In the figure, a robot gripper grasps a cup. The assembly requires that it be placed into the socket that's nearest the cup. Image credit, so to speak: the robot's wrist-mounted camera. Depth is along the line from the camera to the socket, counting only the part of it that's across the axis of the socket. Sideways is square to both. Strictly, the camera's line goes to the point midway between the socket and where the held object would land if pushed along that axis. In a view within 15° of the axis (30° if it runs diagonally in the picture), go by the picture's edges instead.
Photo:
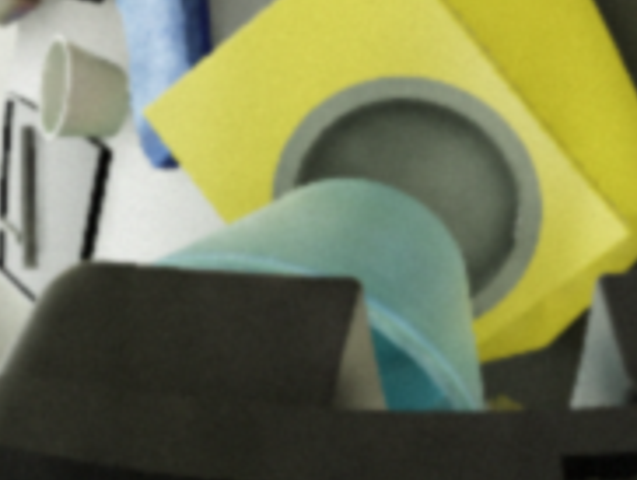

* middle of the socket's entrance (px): (404, 210)
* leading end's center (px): (356, 280)
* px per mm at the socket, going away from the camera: 3.7
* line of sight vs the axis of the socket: 16°
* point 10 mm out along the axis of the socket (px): (399, 220)
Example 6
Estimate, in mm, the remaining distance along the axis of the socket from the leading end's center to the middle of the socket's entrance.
Unclear at this size: roughly 0 to 18 mm. A closer look would help.
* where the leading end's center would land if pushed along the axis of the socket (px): (364, 265)
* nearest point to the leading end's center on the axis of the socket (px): (398, 222)
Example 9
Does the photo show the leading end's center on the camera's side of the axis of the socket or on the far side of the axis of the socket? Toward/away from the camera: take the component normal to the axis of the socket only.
far side
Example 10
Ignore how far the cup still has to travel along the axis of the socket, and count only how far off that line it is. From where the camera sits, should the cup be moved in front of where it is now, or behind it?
in front
